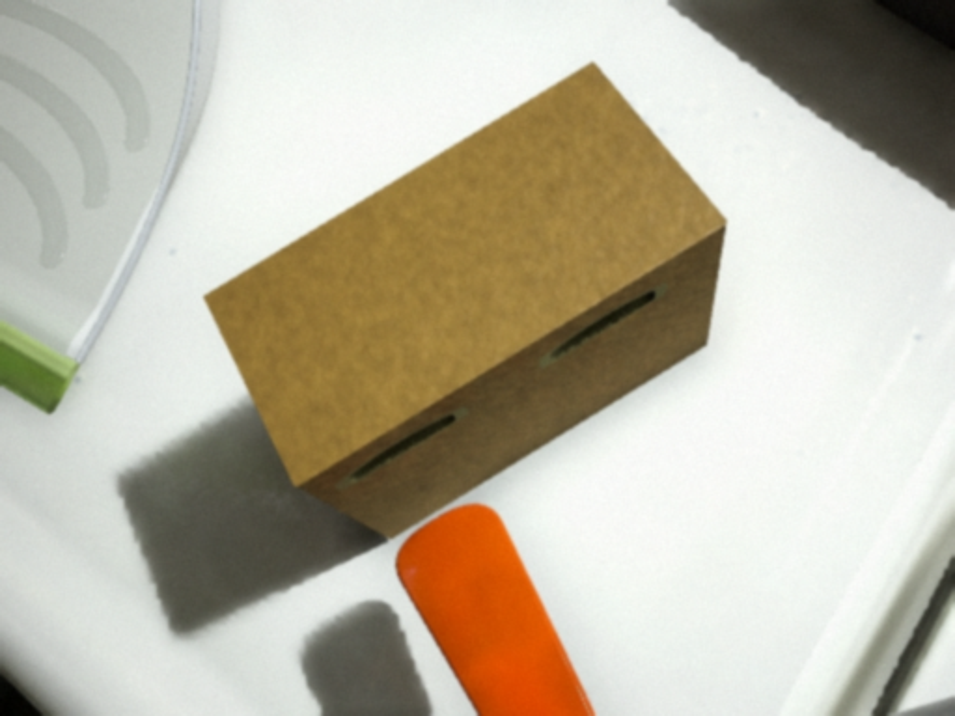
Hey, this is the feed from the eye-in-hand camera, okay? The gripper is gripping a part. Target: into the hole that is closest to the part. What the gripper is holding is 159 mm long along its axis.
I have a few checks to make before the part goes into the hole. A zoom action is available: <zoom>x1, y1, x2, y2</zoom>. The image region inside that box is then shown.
<zoom>220, 296, 640, 716</zoom>
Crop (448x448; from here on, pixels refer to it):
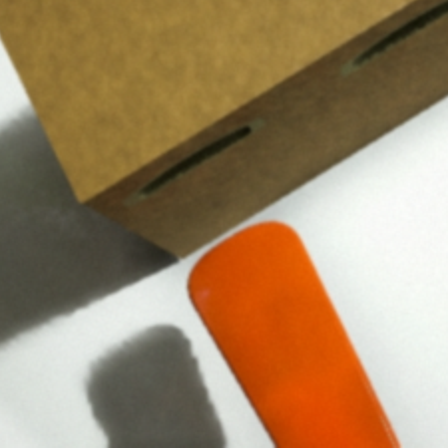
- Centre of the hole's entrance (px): [192, 161]
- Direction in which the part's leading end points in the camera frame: [-0.47, -0.79, 0.39]
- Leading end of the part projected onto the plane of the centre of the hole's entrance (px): [198, 181]
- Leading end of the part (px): [229, 237]
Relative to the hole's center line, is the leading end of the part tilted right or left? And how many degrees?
Right, 1°
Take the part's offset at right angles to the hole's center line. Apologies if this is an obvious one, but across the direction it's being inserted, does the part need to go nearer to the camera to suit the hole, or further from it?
nearer
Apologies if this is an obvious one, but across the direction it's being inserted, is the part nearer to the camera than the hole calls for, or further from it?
further
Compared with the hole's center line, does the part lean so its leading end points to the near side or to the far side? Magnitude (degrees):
0°
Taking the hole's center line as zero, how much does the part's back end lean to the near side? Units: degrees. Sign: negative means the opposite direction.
0
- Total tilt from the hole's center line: 1°
